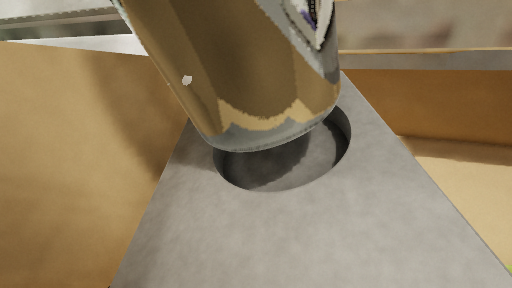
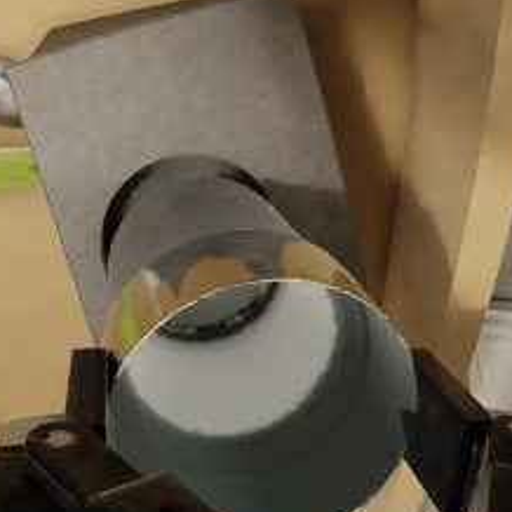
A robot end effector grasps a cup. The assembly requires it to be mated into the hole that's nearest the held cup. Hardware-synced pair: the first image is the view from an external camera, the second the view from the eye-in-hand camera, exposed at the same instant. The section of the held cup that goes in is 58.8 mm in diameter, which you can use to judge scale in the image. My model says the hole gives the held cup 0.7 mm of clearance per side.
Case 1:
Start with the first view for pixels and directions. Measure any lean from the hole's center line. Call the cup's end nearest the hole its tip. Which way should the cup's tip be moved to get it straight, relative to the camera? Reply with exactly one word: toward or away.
away

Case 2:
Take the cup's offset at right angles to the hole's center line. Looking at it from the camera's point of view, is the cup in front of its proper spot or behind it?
behind

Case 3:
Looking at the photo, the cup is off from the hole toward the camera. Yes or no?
No

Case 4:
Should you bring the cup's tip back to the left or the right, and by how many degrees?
The left, 3°
